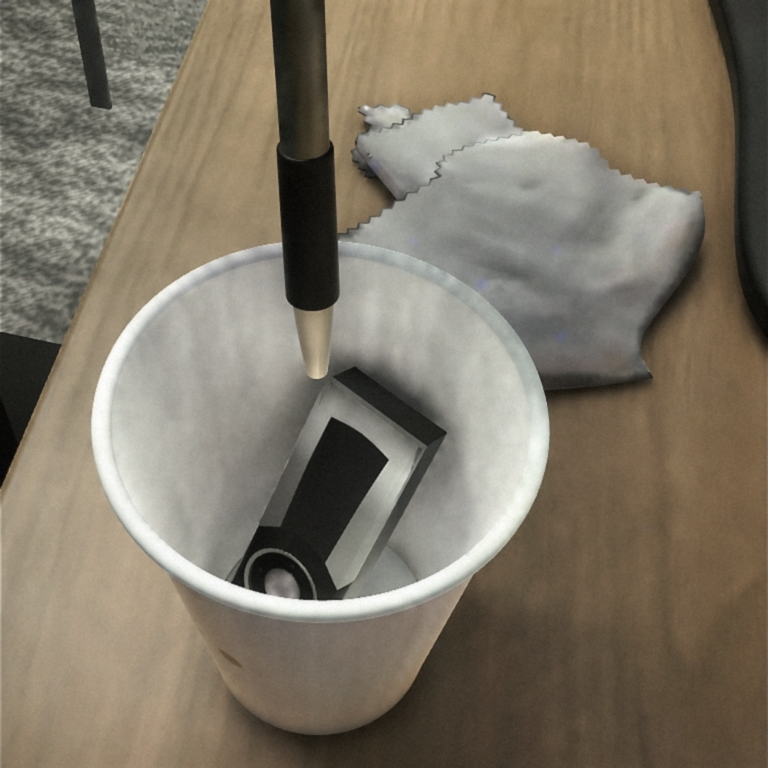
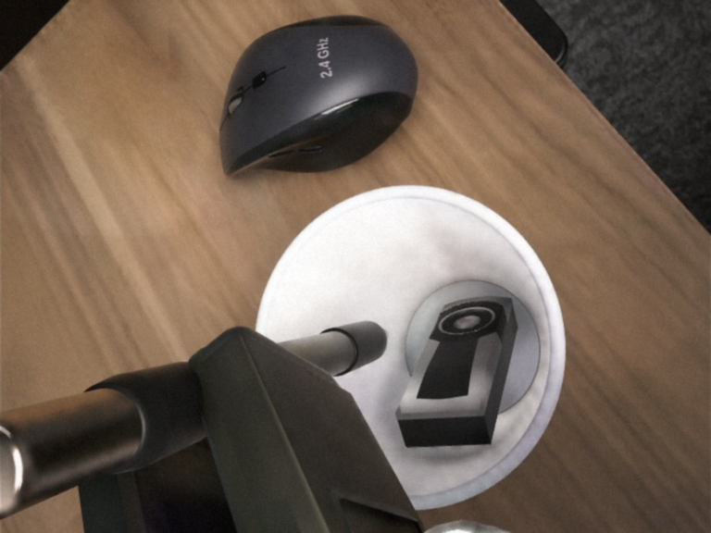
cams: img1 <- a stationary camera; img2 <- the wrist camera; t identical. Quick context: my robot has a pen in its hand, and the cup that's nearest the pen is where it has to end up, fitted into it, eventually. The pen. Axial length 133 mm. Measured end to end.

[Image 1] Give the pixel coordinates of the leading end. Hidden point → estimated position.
(316, 371)

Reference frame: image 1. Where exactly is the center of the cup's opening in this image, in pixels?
(322, 404)

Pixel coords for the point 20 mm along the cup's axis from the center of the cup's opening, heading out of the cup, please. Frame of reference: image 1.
(323, 341)

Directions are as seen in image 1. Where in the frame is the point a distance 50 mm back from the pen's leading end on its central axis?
(304, 138)

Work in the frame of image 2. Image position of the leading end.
(381, 336)

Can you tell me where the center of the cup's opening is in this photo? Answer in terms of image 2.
(394, 342)

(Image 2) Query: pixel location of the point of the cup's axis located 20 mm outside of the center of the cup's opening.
(368, 340)

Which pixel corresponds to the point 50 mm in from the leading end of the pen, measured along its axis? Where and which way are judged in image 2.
(332, 353)

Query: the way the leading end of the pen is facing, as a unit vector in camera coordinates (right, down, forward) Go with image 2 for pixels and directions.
[0.22, 0.04, 0.97]

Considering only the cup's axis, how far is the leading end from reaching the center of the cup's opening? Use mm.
11.6 mm

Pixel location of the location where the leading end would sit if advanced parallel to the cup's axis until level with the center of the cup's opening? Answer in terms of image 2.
(396, 337)

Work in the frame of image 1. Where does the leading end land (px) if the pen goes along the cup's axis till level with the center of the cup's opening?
(316, 406)

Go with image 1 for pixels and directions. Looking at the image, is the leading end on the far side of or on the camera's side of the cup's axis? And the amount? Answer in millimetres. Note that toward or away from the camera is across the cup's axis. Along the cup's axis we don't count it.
camera's side, 0.6 mm

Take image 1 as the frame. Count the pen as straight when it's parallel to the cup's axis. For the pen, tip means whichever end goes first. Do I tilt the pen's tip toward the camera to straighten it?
No.
